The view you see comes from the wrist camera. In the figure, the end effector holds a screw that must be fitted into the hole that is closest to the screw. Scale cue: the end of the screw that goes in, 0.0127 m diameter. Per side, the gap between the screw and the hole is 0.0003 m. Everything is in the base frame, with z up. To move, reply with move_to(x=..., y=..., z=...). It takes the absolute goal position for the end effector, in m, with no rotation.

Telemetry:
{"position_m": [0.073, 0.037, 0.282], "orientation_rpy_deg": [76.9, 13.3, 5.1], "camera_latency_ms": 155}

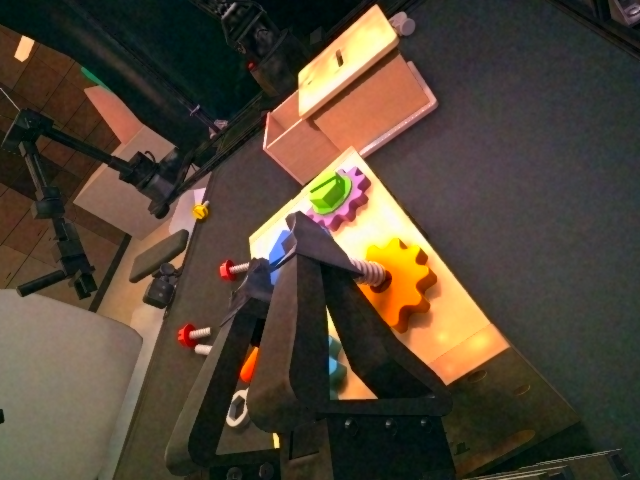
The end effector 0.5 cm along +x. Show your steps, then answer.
Now at [0.073, 0.037, 0.282]
Move by [0.005, 0.000, 0.000]
x: 0.073 + 0.005 = 0.078
y: 0.037 + 0.000 = 0.037
z: 0.282 + 0.000 = 0.282
=> move_to(x=0.078, y=0.037, z=0.282)

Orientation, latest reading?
[76.9, 13.3, 5.1]
